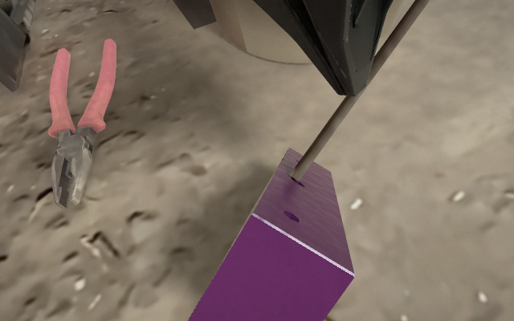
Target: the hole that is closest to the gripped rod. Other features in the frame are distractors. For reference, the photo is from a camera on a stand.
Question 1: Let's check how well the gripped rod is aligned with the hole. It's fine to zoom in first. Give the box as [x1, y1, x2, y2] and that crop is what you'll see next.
[260, 120, 360, 220]
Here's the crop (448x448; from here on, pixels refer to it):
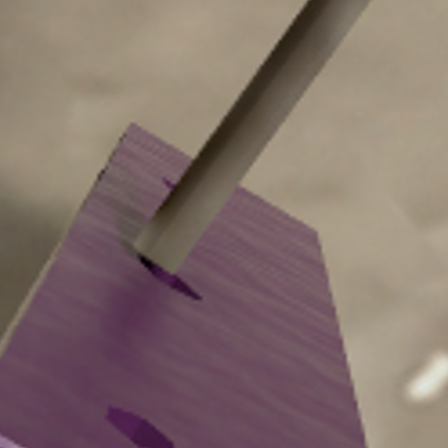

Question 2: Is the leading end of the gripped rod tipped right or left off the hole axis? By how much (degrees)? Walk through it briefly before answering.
Leading end at x=149, y=257
20 mm back along its center line: x=280, y=77
If it were straight, that would be at x=265, y=68
The difference has a component of 17.4 px right
At about 11.38 px/mm, that's 17.4 / 11.38 = 1.5 mm
Its back end leans asin(1.5 / 20) = 4° that way, so its leading end points left
Answer: left, 4°

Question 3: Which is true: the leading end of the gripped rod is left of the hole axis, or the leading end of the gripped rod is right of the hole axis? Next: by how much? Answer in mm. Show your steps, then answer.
Leading end at x=149, y=257, hole at x=171, y=279
Gap along the axis ≈ 1.0 mm
Pushed straight in, it lands at x=143, y=266
Its miss has a component of 30.4 px left
Scale that way ≈ 11.06 px/mm
Offset = 30.4 / 11.06 = 2.7 mm
Answer: left, 2.7 mm

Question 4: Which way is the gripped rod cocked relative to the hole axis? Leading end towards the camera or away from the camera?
towards

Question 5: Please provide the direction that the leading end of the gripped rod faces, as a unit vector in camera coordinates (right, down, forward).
[-0.57, 0.81, 0.11]
